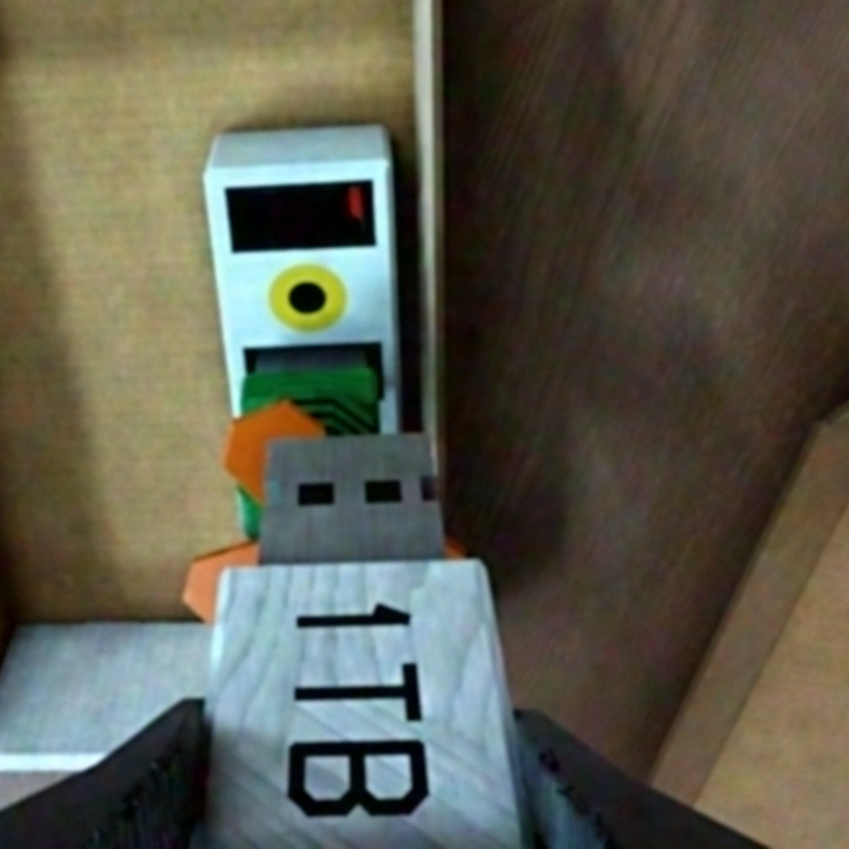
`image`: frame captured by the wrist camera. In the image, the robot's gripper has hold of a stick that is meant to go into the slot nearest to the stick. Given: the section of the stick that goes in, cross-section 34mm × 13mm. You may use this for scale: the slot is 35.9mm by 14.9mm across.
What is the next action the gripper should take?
Move the stick 13.3 mm to the left and 9.4 mm toward the viewer. Then slide it straight in.

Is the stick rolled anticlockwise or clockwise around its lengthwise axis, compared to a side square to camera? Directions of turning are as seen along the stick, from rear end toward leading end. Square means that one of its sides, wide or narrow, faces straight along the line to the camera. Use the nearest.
anticlockwise

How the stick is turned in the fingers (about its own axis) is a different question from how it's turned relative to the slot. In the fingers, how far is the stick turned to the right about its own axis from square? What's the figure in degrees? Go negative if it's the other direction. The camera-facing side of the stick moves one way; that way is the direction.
-1
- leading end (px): (349, 455)
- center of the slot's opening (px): (300, 217)
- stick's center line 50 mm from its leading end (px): (355, 658)
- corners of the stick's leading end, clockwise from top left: (268, 435), (428, 429), (429, 475), (273, 481)
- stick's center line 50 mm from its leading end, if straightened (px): (352, 654)
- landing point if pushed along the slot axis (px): (345, 247)
